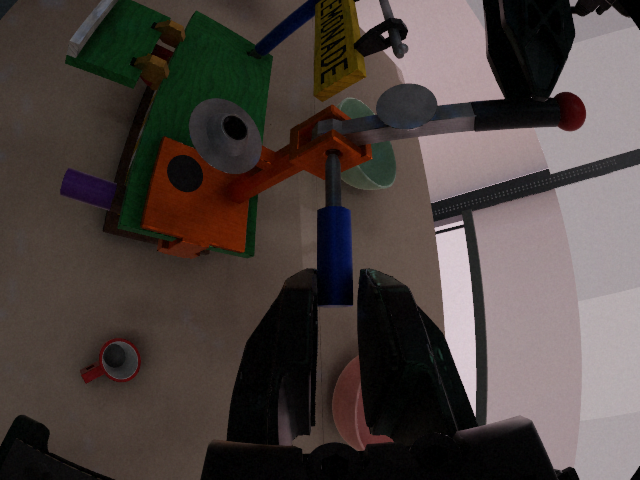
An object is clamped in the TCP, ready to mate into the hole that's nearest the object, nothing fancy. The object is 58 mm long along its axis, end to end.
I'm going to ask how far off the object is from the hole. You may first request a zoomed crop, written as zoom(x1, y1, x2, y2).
zoom(270, 110, 400, 240)
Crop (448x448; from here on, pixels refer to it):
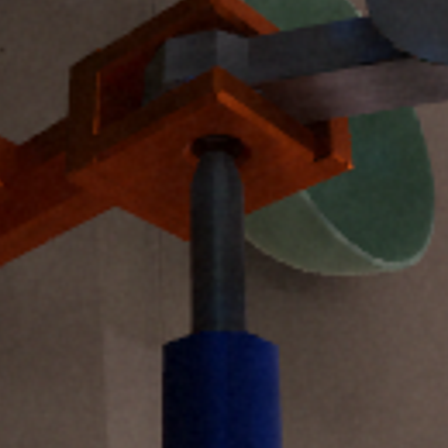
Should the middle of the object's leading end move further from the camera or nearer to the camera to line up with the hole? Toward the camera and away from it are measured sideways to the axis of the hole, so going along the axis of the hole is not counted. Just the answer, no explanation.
further
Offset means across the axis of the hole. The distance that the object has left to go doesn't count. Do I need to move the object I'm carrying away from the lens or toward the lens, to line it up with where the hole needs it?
I need to move it away from the lens.
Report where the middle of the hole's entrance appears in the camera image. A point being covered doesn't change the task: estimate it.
x=217, y=152
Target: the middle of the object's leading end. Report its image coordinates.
x=216, y=157
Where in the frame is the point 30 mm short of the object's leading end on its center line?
x=220, y=402
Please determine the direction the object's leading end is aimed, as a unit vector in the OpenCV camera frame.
[0.00, -0.96, 0.29]
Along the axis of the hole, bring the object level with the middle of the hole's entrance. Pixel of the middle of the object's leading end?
x=215, y=130
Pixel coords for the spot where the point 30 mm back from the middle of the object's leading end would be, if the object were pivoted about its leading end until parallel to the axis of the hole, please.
x=219, y=402
